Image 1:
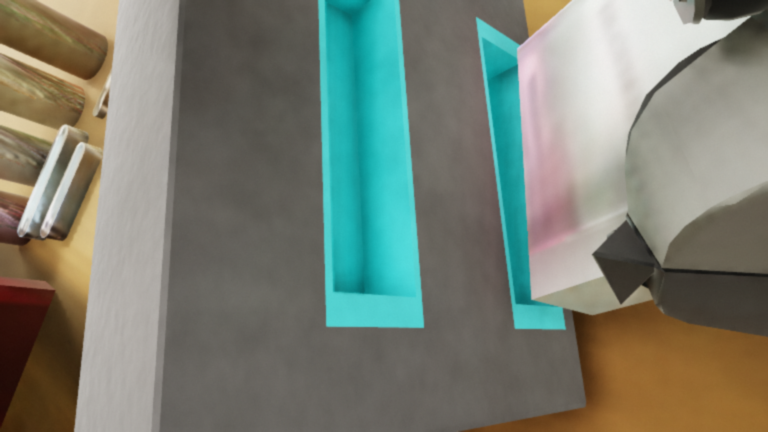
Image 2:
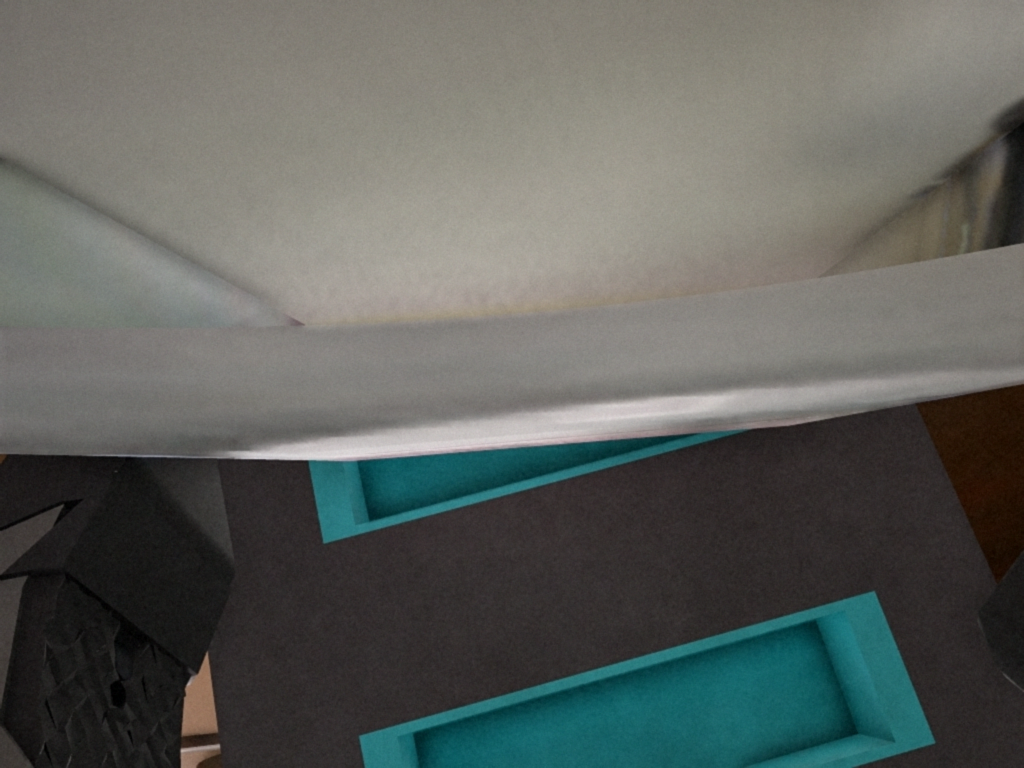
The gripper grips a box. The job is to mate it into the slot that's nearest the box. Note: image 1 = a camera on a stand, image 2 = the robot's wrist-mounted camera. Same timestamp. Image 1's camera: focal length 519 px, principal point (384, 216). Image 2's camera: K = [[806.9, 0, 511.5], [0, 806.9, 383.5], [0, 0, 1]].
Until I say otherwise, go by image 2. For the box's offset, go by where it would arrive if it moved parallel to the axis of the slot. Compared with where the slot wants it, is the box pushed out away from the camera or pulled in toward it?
Pushed out
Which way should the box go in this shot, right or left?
It should go left.
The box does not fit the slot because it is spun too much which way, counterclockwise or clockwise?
clockwise
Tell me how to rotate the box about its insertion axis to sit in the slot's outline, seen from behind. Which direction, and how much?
Counterclockwise, 11 degrees
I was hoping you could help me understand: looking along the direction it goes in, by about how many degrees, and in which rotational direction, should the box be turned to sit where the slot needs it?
11° counterclockwise
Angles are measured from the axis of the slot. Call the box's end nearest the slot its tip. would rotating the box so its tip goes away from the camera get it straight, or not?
no
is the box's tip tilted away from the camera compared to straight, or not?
yes
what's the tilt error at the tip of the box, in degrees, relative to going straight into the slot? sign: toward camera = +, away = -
-13°
